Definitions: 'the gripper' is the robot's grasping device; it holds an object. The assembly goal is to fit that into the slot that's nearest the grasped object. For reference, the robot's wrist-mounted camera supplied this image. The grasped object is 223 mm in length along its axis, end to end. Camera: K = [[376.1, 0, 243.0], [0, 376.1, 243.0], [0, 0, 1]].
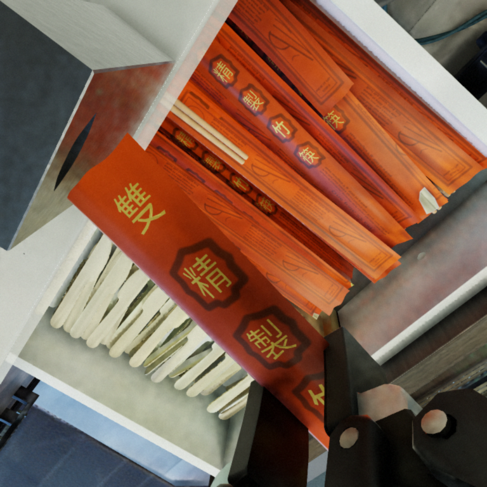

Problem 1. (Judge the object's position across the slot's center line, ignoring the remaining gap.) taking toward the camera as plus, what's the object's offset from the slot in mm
+15.7 mm
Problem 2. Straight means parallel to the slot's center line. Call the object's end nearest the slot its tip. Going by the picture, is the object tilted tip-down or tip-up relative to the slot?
tip-up
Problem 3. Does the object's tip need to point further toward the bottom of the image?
Yes
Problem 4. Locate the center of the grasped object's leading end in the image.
(93, 165)
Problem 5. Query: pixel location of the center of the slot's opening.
(73, 154)
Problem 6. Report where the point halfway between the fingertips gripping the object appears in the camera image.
(316, 373)
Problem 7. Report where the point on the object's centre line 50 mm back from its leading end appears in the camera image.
(222, 295)
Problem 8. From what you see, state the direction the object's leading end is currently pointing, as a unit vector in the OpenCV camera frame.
[-0.68, -0.72, -0.17]
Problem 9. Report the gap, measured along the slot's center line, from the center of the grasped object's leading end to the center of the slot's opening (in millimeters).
10.1 mm
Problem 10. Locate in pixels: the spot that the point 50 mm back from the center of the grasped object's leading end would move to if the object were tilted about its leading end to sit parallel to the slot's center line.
(243, 269)
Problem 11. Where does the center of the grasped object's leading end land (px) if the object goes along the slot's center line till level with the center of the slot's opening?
(60, 141)
